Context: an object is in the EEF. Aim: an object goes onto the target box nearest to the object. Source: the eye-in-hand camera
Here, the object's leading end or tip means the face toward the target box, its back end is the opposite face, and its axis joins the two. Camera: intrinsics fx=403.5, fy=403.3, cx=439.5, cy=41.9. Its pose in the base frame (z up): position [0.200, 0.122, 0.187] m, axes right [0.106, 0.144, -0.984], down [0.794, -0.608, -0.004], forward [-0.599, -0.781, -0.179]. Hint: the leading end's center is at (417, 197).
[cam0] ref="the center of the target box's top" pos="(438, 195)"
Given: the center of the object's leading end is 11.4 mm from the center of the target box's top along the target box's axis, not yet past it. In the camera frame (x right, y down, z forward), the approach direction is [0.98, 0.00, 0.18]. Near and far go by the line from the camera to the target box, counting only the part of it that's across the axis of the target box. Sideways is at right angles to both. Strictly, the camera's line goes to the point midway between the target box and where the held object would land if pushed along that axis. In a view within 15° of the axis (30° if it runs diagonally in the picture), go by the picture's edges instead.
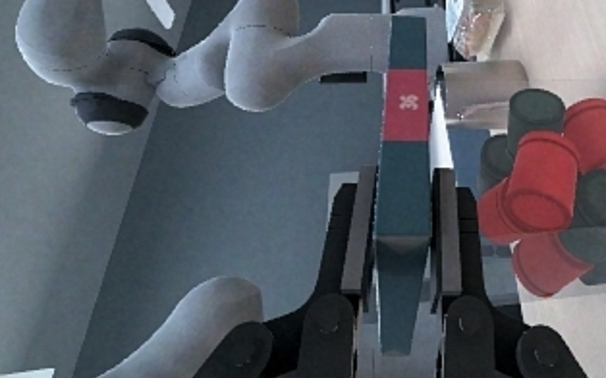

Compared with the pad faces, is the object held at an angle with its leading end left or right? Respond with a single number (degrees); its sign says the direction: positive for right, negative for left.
+88
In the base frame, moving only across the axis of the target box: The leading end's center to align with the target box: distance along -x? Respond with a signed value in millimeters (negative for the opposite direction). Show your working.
Move down in the image ≈ -0.6 mm, along [0.96, -0.28, 0.00]
Move farther from the camera ≈ 5.4 mm, along [-0.28, -0.96, 0.00]
x: -0.6 × 0.96 + 5.4 × -0.28 = -2.1 mm
=> +2.1
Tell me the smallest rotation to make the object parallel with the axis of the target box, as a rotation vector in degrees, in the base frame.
[-3, 5, 0]
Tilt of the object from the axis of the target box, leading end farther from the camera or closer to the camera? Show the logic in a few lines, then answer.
If it were straight, the object would be seen about 83° from end-on
It's seen about 87° from end-on
Its back end leans 87 - 83 = 4° farther from the camera, so its leading end points closer to the camera
=> Closer
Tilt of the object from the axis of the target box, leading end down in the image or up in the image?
Down
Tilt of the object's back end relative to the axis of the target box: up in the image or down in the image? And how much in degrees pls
Up, 4°
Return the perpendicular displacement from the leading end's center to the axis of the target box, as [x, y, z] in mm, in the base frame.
[-2.1, -5.1, 0.0]
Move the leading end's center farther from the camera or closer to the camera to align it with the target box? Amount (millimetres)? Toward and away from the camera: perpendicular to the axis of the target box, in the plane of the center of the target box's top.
Hard to tell from this view: probably between 12.0 mm closer and 13.0 mm farther. I'd look again from closer, or from another side.
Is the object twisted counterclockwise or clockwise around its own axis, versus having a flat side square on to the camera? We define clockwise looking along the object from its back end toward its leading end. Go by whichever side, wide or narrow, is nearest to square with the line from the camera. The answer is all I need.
Counterclockwise
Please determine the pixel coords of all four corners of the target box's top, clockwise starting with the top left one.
(437, 79), (466, 238), (439, 314), (422, 170)
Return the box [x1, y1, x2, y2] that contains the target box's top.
[422, 79, 466, 314]
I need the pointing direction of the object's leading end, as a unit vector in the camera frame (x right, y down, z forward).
[0.99, 0.04, 0.09]
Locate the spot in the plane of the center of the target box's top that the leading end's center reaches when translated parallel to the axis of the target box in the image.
(440, 196)
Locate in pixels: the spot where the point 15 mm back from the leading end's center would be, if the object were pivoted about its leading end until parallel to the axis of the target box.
(386, 199)
